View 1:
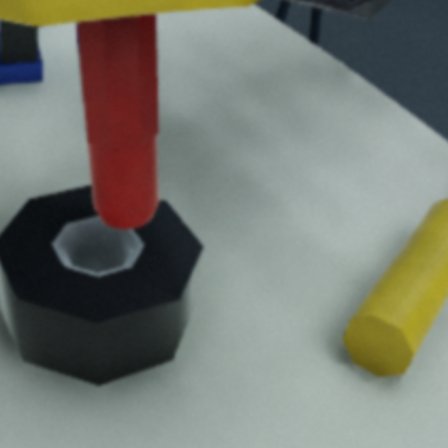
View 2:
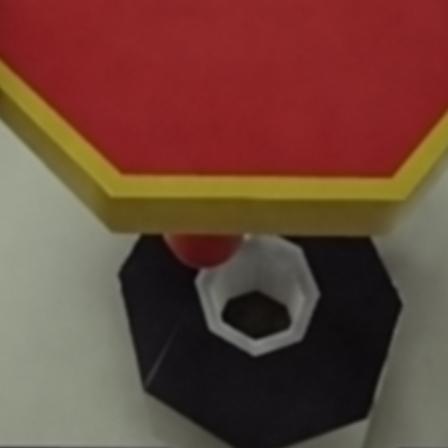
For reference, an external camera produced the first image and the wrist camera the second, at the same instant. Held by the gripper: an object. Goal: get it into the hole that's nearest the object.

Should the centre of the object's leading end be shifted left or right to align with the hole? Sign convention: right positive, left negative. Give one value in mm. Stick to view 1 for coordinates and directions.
-5.9
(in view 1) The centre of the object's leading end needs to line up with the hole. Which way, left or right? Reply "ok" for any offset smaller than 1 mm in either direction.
Left
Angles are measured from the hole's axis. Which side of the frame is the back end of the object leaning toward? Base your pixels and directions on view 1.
Left
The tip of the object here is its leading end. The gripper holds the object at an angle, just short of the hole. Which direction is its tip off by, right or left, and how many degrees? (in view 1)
Right, 6 degrees
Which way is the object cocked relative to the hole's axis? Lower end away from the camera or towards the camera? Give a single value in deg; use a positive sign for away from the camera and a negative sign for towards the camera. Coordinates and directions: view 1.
0
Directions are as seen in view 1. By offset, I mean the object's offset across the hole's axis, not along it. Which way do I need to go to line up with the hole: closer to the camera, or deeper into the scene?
Deeper into the scene.
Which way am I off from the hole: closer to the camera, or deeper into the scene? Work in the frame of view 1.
Closer to the camera.
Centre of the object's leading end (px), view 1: (127, 213)
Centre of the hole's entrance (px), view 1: (97, 244)
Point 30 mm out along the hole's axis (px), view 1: (102, 126)
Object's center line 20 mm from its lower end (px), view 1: (121, 126)
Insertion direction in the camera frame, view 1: [-0.16, 0.74, 0.65]
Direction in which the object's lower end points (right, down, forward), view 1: [-0.05, 0.74, 0.67]
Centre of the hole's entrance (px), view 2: (256, 287)
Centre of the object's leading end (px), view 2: (202, 236)
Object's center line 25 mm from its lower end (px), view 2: (212, 137)
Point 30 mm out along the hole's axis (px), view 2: (258, 192)
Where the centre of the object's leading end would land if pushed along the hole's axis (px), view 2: (205, 277)
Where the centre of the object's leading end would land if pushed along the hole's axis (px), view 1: (124, 265)
